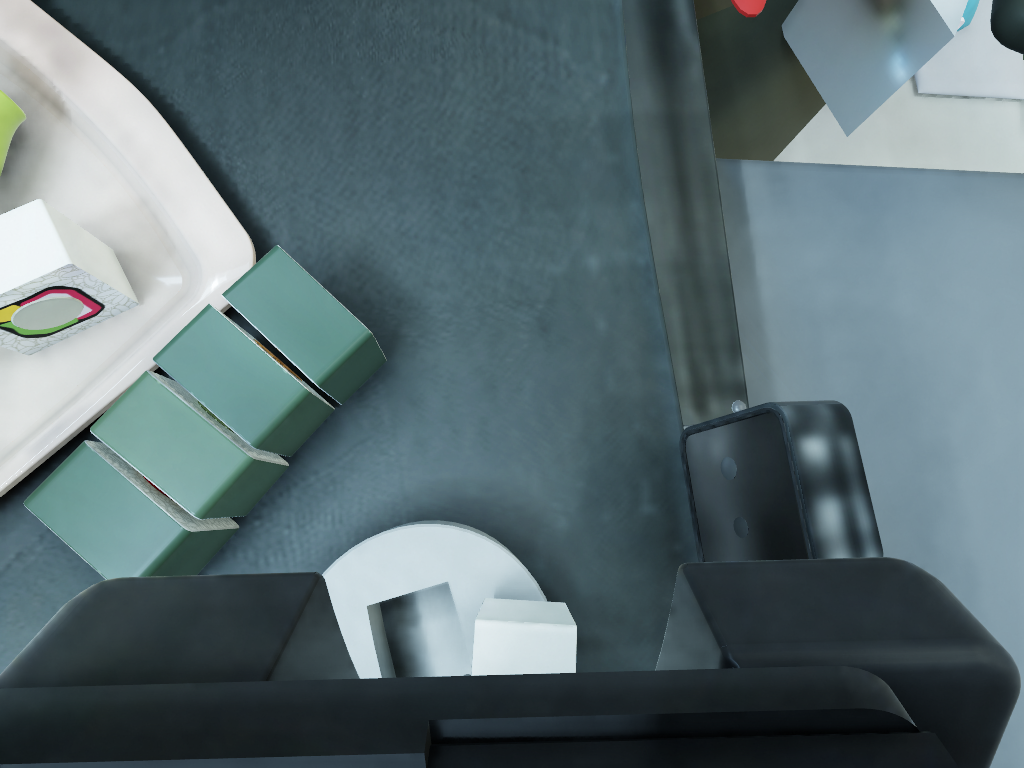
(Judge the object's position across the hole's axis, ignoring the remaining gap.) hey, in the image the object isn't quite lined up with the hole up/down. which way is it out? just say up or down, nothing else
down
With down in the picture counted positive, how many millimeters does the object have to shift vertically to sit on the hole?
-0.9 mm
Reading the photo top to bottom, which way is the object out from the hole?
Toward the bottom
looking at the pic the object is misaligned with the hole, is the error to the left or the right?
to the right
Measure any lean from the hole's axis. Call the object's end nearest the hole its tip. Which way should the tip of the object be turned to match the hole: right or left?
Left
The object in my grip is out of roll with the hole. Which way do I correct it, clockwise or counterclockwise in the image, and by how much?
Counterclockwise, by 19°.
